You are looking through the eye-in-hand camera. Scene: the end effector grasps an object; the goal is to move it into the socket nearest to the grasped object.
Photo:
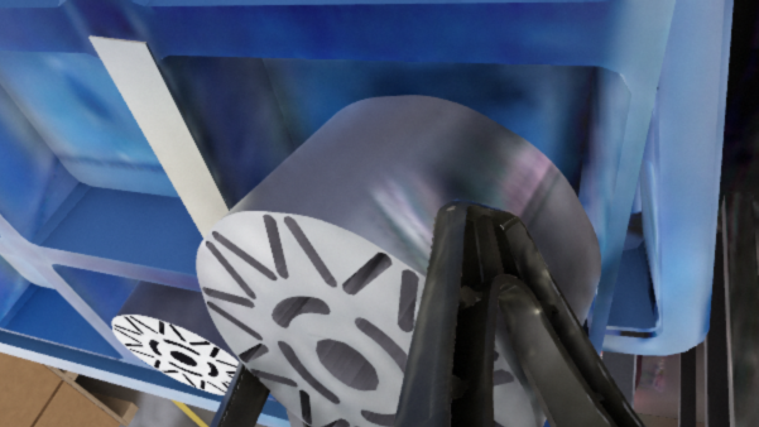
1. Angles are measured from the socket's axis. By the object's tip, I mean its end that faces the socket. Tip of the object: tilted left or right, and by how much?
Right by 12.9°
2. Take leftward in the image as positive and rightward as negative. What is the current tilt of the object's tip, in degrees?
-12.9°
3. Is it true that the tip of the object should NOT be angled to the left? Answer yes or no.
no
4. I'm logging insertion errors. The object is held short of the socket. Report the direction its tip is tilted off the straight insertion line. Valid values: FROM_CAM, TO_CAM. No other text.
FROM_CAM
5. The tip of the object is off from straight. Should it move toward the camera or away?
toward
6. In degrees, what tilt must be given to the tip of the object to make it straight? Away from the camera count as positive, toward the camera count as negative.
-5.8°
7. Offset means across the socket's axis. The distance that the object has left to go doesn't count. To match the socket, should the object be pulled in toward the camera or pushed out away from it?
Pushed out
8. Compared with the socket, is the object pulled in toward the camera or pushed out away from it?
Pulled in
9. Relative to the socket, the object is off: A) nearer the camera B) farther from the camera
A
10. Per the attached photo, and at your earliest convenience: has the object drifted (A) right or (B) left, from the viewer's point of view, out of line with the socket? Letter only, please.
A
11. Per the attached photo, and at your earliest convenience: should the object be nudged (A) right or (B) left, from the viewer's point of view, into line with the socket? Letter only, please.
B
